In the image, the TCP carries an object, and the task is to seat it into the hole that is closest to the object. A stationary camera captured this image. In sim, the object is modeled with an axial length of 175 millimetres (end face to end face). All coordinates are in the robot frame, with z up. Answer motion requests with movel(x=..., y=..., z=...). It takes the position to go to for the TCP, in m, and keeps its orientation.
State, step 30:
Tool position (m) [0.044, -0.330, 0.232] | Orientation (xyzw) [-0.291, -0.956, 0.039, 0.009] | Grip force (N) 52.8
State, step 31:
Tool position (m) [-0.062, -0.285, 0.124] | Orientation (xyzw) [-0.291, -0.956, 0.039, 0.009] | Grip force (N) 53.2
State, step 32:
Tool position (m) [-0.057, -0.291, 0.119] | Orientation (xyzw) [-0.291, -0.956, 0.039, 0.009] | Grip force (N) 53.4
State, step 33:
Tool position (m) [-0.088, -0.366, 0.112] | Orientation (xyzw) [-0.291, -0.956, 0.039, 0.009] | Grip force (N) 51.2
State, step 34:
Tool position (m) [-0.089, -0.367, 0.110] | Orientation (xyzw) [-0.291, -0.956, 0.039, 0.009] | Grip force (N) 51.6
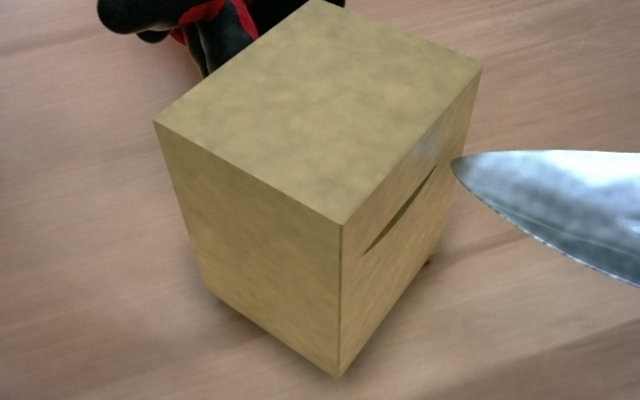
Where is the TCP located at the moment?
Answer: [-0.089, -0.367, 0.110]
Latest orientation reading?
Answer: [-0.291, -0.956, 0.039, 0.009]
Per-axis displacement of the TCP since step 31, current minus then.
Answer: [-0.027, -0.082, -0.014]
